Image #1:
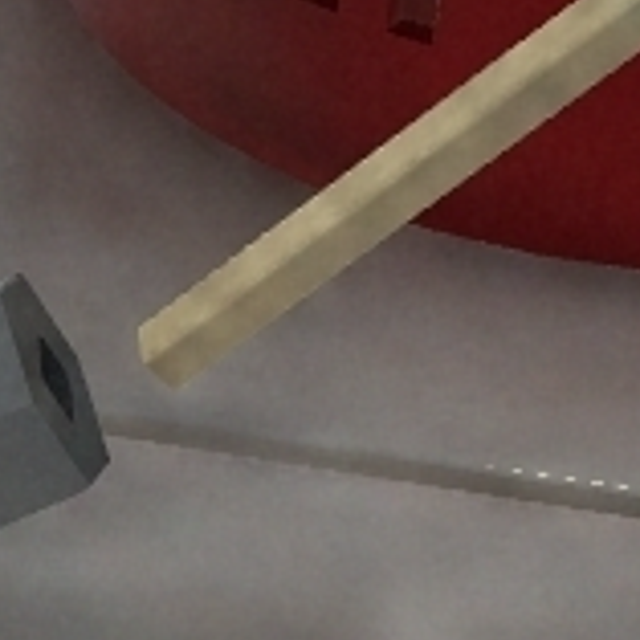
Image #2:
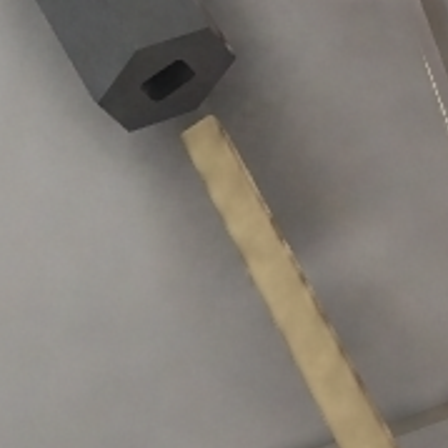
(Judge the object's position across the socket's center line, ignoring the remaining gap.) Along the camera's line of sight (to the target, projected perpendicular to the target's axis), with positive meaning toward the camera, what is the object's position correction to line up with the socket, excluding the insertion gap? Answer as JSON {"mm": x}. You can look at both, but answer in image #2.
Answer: {"mm": 2}
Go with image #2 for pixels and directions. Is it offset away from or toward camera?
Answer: Away
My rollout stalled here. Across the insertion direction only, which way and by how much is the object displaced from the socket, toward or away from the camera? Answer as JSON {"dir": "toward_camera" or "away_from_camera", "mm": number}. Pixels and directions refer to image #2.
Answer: {"dir": "away_from_camera", "mm": 2}
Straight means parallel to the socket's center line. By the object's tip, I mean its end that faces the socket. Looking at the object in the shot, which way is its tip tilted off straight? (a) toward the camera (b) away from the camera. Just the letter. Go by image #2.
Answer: b
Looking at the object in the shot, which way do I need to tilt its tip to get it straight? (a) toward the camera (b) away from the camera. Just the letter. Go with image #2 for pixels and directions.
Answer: a
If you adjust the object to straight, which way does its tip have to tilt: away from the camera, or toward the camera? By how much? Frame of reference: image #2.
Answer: Toward the camera, 15.0 degrees
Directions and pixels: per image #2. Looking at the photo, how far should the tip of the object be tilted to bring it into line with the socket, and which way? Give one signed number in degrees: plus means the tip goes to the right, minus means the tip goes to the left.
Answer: -2.3°
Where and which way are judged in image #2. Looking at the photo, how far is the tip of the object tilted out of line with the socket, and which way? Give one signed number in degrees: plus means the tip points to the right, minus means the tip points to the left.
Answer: 2.3°
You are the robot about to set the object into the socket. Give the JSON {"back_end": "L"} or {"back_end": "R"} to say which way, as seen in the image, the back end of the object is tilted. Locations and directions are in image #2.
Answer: {"back_end": "L"}
